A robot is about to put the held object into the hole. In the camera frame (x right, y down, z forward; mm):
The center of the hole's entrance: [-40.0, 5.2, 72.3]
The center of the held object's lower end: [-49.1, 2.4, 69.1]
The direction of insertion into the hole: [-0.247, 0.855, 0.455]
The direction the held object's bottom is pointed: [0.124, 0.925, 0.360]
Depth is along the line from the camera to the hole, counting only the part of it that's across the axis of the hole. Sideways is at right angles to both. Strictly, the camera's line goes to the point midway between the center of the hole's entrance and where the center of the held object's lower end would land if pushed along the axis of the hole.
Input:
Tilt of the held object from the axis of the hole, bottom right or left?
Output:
right
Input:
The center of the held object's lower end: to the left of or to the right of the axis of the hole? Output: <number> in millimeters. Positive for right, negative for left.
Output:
-9
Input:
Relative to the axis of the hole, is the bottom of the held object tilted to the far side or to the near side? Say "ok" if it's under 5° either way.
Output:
near side
